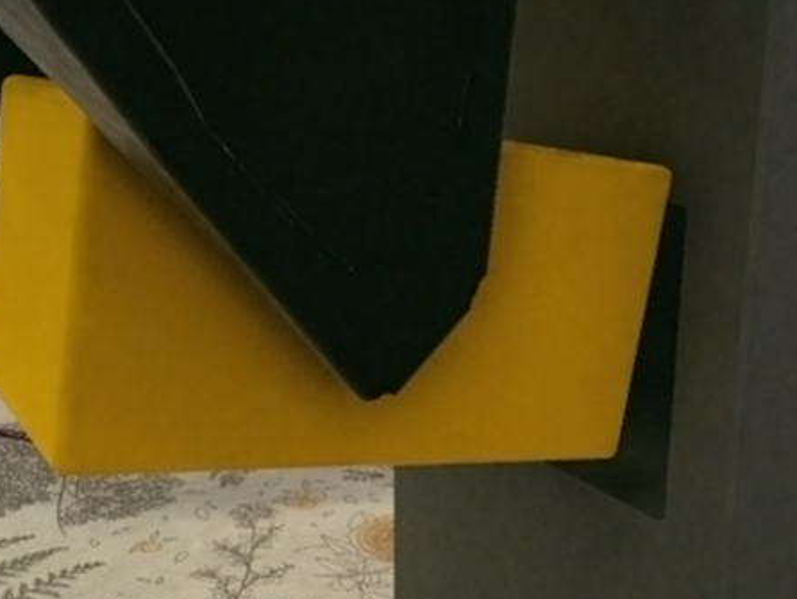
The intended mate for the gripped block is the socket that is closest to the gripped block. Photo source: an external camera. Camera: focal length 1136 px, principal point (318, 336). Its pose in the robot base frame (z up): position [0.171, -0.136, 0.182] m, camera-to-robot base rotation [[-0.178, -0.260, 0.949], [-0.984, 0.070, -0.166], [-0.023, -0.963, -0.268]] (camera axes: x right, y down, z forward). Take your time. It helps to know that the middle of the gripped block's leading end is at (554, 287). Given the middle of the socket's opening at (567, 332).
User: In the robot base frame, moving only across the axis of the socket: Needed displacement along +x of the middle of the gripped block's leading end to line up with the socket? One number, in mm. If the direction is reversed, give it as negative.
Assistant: 2

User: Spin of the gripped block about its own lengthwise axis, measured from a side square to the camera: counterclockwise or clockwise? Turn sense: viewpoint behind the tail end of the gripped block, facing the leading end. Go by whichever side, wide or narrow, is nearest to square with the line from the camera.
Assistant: clockwise

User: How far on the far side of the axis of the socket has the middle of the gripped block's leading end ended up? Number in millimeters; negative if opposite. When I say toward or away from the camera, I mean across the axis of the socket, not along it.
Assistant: -4

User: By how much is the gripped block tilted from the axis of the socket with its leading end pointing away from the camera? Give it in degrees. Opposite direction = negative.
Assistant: 3

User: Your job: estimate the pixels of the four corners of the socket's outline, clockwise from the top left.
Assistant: (483, 167), (687, 205), (663, 523), (477, 426)

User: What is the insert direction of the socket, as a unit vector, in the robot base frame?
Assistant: [0.30, -0.95, 0.00]

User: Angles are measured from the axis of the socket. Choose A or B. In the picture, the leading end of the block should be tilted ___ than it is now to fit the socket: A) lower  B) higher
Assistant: B

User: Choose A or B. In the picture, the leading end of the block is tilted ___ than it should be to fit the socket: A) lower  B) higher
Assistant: A

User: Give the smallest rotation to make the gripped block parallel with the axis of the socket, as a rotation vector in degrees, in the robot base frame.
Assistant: [-9, -3, 1]

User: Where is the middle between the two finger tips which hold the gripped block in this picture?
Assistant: (397, 217)

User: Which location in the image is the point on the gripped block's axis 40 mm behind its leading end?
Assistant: (150, 263)

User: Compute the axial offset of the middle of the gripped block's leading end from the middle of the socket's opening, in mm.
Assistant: 4 mm

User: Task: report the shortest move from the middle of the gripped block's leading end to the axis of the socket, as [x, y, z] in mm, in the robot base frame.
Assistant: [2.4, 0.8, -5.5]

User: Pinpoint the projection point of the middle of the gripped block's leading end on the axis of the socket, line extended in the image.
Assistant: (536, 337)

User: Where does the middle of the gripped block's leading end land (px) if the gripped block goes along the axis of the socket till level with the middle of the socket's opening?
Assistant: (586, 282)
